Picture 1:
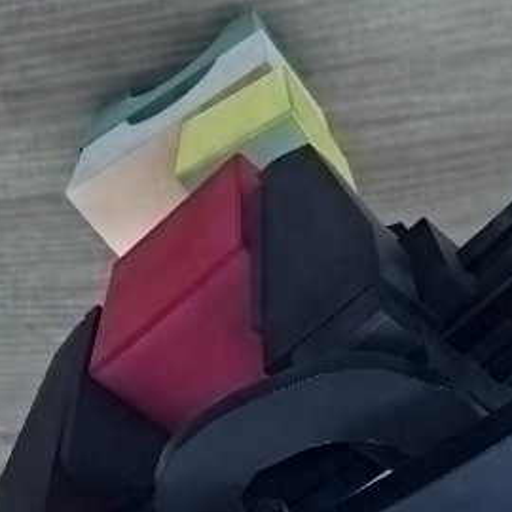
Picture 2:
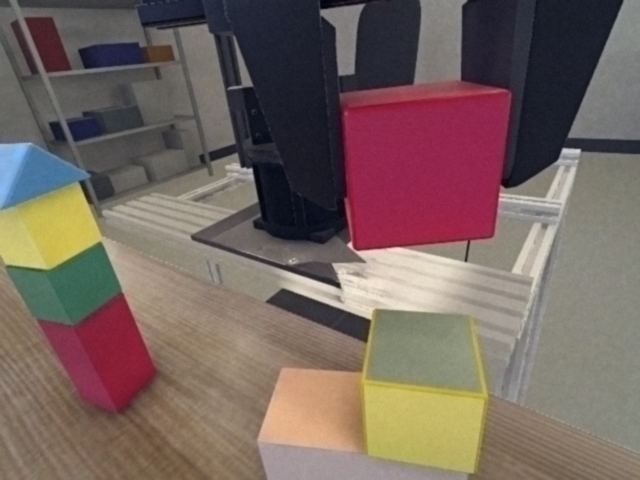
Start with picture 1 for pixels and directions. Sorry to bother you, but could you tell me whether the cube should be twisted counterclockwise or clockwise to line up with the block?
Clockwise
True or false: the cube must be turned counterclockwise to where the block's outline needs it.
False
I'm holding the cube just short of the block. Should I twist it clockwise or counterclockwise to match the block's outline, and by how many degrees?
Clockwise, 14 degrees.
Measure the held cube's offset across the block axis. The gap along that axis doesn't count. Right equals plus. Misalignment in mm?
-7 mm
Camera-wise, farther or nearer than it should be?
Nearer
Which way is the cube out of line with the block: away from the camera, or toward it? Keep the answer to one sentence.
It is out of line toward the camera.
